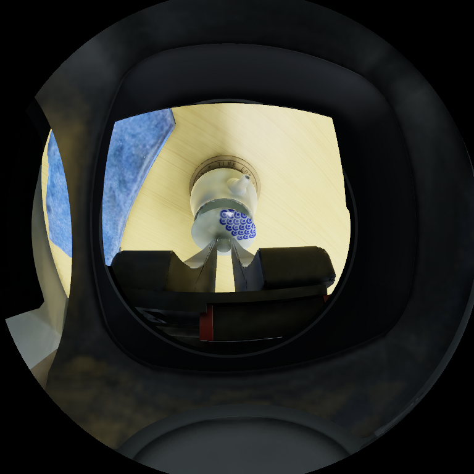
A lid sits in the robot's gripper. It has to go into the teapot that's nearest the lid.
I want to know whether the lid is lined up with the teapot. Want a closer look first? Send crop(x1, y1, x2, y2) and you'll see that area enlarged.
crop(180, 170, 300, 290)
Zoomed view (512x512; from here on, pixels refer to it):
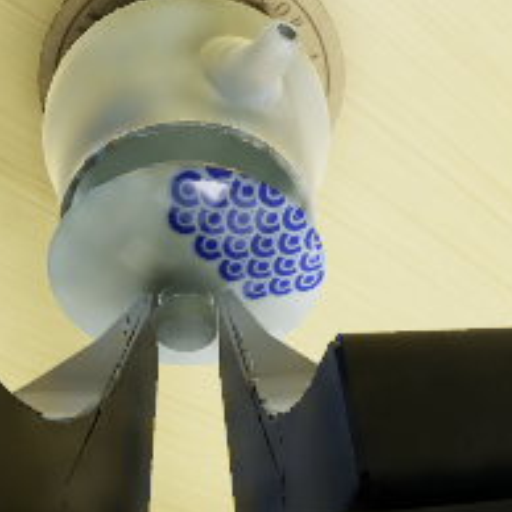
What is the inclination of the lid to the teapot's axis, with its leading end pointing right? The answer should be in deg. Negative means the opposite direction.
+1
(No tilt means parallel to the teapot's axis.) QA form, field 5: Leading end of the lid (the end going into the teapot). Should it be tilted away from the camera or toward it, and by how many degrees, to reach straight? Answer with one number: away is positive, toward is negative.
5°
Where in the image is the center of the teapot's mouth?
(186, 235)
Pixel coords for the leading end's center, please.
(186, 245)
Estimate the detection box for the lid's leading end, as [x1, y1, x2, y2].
[78, 157, 294, 317]
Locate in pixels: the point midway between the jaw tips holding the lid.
(184, 285)
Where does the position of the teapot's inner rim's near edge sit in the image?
(186, 129)
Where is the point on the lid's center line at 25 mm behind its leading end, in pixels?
(185, 324)
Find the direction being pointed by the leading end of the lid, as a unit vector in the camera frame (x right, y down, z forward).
[-0.05, -0.72, 0.69]
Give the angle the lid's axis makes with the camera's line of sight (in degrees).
43 deg
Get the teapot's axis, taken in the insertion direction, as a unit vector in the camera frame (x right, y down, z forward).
[-0.07, -0.65, 0.75]
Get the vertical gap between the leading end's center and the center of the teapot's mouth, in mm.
4 mm
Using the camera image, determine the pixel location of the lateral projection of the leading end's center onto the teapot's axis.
(186, 245)
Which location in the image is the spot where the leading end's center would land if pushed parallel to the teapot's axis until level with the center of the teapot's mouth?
(186, 235)
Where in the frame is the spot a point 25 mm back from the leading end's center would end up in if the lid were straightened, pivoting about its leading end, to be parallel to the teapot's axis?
(187, 317)
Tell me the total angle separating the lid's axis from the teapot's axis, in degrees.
5 deg
